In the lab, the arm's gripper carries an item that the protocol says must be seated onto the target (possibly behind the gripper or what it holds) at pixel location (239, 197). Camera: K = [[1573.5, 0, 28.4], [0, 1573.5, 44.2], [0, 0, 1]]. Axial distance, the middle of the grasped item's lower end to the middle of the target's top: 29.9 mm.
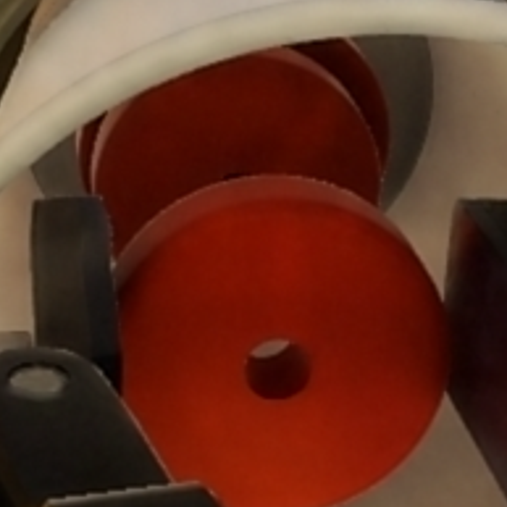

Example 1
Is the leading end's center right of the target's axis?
no
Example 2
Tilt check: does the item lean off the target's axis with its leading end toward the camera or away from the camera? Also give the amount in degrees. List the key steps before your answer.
Leading end at (262, 327)
10 mm back along its center line: (278, 371)
If it were straight, that would be at (276, 373)
The difference has a component of 1.5 px toward the camera
At about 8.51 px/mm, that's 1.5 / 8.51 = 0.2 mm
Its back end leans asin(0.2 / 10) = 1° that way, so its leading end points away from the camera
Final answer: away, 1°
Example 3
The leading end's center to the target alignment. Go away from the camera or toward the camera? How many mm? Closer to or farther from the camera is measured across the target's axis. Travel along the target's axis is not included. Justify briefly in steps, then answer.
Leading end at (262, 327), target at (239, 197)
Gap along the axis ≈ 29.9 mm
Pushed straight on, it lands at (228, 216)
Its miss has a component of 15.1 px away from the camera
Scale that way ≈ 7.16 px/mm
Offset = 15.1 / 7.16 = 2.1 mm
Final answer: toward, 2.1 mm
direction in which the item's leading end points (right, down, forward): [-0.02, -0.28, 0.96]
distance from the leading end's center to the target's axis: 2.9 mm
